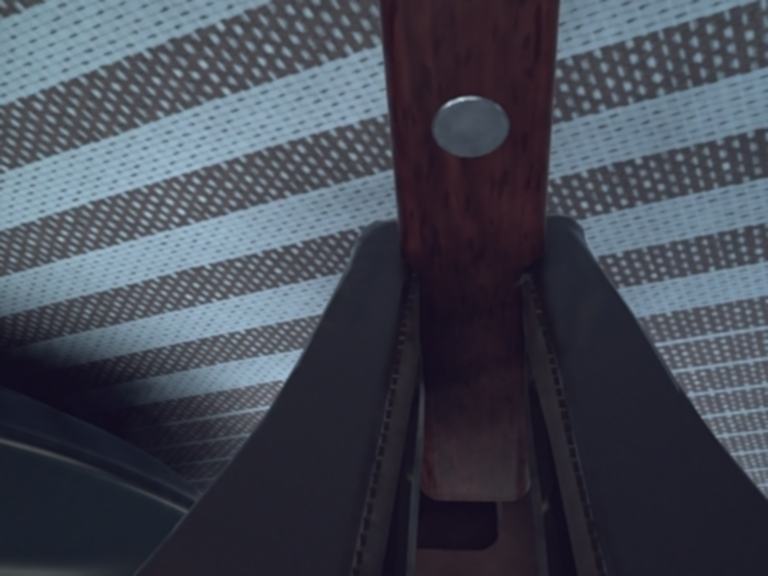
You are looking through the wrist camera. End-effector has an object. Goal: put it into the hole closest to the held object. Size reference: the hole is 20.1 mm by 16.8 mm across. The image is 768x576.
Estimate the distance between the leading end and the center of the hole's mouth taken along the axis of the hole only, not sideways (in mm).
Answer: 10 mm
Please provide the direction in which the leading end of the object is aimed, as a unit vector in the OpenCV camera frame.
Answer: [0.09, 0.65, 0.76]
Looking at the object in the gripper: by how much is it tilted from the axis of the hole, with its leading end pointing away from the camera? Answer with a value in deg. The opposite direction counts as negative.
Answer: -8
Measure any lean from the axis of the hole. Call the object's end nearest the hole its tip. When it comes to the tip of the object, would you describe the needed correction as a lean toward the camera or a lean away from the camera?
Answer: Away
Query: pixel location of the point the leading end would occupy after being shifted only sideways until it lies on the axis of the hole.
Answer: (429, 465)
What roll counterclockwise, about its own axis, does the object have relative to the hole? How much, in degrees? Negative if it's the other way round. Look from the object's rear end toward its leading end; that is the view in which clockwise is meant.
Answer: 1
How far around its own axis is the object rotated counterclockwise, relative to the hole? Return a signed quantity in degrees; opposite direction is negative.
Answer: 1
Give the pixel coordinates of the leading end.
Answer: (474, 470)
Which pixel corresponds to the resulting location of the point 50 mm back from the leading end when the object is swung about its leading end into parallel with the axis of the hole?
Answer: (475, 260)
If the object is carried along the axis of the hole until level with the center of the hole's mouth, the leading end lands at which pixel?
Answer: (474, 495)
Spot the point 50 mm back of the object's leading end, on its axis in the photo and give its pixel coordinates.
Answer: (471, 201)
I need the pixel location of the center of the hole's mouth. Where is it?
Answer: (432, 491)
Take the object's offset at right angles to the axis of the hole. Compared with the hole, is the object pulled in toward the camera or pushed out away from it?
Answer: Pulled in
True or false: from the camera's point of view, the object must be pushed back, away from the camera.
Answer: True
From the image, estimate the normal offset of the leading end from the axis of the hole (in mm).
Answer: 6 mm
